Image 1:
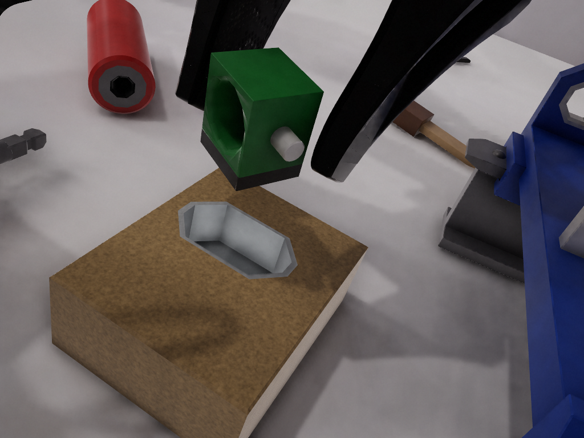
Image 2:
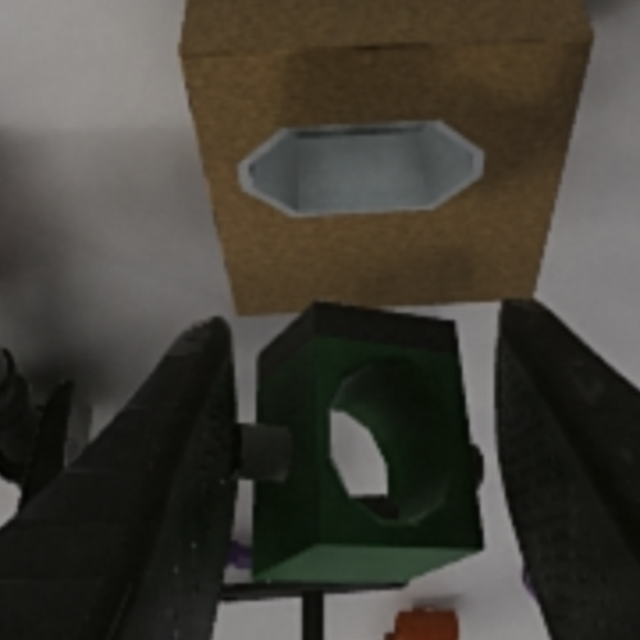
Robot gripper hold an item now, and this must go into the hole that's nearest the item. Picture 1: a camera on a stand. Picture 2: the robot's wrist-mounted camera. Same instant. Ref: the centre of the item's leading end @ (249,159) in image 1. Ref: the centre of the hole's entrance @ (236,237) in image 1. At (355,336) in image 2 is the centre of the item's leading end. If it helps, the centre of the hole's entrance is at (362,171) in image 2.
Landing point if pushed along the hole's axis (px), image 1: (230,234)
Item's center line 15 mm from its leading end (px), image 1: (258,114)
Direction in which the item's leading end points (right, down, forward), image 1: [-0.22, 0.70, 0.68]

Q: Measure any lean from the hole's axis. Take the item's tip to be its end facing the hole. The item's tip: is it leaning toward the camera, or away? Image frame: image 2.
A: toward

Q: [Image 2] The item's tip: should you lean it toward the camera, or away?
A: away
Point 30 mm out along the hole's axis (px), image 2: (372,346)

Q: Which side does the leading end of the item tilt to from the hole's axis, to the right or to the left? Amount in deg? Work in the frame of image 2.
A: 0.2 deg left

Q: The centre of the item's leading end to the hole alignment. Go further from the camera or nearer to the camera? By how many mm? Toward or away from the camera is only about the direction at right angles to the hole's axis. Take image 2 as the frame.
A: 0 mm

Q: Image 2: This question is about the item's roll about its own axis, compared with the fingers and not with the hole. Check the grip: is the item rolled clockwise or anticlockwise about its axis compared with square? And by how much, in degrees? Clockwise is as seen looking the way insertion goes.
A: 27.3 deg clockwise
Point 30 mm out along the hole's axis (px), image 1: (257,158)
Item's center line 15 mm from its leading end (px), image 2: (360,452)

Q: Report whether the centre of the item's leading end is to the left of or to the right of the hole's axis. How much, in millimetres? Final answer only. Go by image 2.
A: 2 mm left

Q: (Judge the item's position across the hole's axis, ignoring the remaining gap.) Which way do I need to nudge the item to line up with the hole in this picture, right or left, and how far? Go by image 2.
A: Right, 2 mm
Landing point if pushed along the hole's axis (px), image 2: (348,172)
